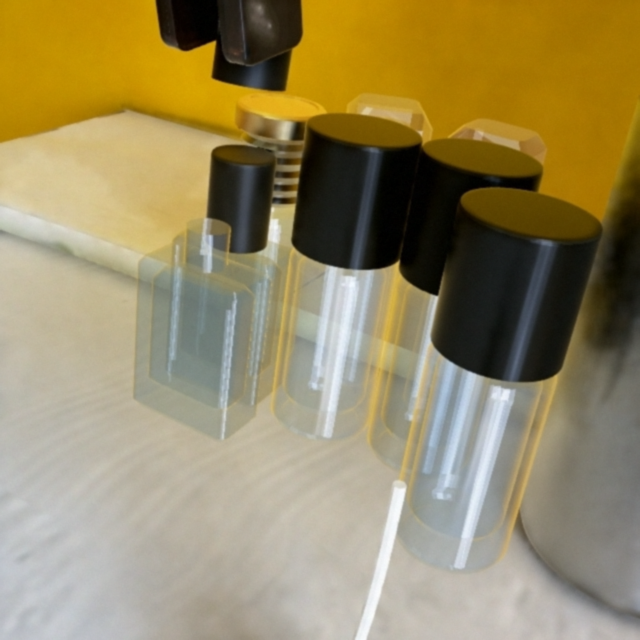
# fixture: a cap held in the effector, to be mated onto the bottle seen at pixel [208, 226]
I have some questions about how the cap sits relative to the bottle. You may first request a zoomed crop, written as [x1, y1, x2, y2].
[130, 40, 410, 320]
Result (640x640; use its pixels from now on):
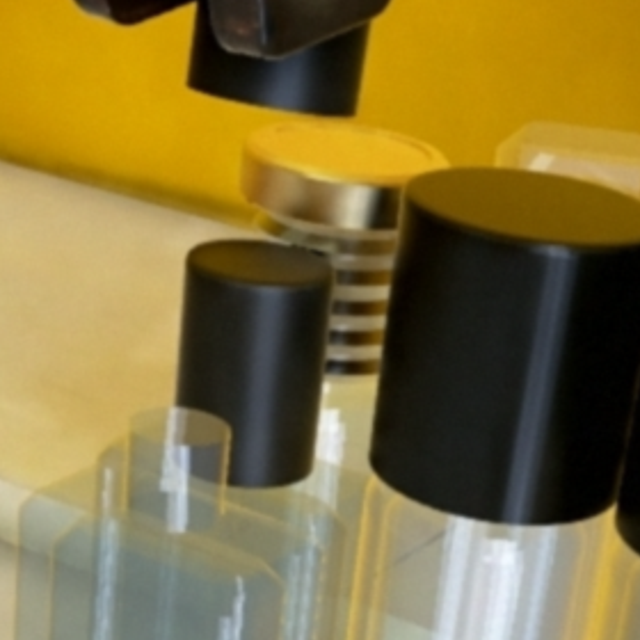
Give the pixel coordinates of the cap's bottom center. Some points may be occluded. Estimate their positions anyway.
(271, 100)
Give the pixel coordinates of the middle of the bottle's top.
(179, 426)
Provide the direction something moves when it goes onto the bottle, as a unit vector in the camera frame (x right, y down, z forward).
[-0.13, 0.88, 0.46]
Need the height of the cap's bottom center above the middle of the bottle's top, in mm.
41.6
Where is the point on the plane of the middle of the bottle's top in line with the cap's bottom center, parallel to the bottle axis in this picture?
(239, 444)
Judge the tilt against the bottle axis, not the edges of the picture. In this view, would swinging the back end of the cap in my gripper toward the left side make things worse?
No
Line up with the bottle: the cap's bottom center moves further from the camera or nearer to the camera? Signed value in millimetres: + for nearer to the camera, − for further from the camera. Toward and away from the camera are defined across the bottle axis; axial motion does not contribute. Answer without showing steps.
-3.8
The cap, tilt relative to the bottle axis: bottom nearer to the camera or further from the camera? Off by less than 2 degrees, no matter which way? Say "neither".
Nearer
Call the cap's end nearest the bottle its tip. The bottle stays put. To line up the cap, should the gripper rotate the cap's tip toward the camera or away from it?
Rotate the tip 8° away from the camera.
